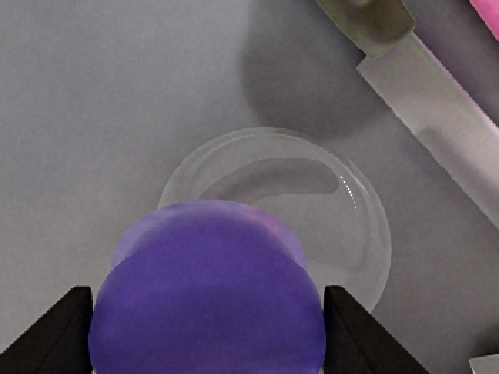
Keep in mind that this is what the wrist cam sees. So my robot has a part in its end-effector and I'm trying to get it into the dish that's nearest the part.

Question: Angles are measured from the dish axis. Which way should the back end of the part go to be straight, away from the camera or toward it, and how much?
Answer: Toward the camera, 20 degrees.

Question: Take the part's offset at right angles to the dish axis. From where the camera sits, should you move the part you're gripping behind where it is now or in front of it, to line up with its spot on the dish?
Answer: Behind

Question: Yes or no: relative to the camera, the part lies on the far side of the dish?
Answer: No

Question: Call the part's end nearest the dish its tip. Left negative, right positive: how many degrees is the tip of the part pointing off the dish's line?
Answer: -16°

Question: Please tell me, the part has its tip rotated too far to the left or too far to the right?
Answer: Too far to the left.

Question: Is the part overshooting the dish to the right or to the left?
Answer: left

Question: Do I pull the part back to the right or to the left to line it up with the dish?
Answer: right
